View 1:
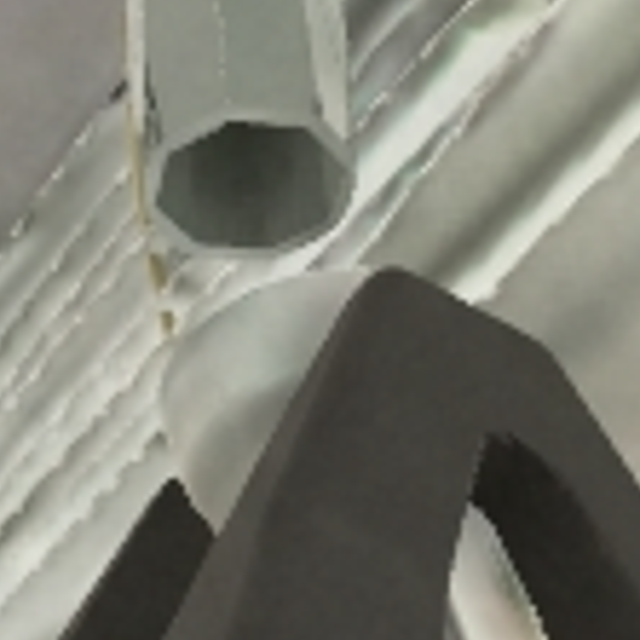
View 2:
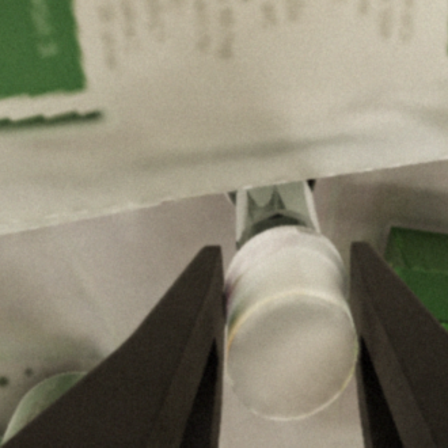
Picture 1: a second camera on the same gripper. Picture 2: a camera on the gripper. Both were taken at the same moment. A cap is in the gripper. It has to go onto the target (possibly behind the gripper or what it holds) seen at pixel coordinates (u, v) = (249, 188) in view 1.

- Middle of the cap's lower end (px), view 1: (290,355)
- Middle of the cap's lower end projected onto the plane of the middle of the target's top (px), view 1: (271,197)
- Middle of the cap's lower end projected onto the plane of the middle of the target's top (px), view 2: (279,237)
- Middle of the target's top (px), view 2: (279,246)
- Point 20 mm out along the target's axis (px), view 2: (285,309)
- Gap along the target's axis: 15.0 mm
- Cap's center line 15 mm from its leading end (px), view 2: (287,315)
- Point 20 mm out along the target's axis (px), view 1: (274,404)

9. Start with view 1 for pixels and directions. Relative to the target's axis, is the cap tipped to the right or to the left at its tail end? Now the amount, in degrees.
12° right

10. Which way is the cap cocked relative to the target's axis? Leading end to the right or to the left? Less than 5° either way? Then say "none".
Left

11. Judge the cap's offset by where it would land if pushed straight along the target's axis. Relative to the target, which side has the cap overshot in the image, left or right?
Right
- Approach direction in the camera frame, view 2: [-0.03, -0.27, 0.96]

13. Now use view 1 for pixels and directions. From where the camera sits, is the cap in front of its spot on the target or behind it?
behind

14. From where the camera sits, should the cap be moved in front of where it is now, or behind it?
in front

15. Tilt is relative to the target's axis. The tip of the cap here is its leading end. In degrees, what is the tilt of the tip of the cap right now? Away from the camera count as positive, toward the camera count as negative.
-9°

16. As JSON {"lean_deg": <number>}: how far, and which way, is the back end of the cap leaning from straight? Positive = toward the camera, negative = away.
{"lean_deg": -9}
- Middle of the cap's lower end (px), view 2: (283,281)

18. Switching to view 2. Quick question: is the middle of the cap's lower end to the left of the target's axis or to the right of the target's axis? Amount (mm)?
0.2 mm right

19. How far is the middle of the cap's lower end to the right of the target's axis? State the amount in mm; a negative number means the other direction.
0.2
